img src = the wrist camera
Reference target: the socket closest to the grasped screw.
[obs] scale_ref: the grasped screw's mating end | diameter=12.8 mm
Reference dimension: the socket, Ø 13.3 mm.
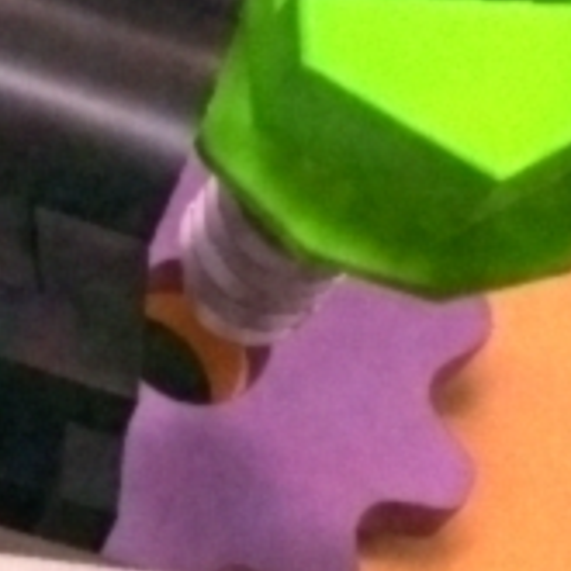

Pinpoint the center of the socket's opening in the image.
[195, 329]
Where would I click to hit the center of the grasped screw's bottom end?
[245, 278]
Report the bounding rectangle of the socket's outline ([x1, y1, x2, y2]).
[120, 256, 269, 403]
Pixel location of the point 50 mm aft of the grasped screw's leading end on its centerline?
[446, 34]
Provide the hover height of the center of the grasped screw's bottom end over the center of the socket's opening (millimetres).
23.7 mm
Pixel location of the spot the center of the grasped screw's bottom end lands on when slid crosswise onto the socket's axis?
[263, 222]
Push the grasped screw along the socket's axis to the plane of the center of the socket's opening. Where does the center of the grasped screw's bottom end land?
[178, 383]
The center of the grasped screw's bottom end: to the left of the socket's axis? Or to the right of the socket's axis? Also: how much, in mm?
left, 1.5 mm
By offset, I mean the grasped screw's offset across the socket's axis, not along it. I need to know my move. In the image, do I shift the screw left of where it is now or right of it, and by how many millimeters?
Right of it, 1.5 mm
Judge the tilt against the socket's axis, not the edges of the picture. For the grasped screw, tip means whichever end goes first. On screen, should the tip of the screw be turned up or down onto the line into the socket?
down
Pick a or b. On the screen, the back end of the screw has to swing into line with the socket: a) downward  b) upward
b
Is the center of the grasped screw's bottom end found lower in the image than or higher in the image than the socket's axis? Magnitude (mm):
lower, 4.9 mm
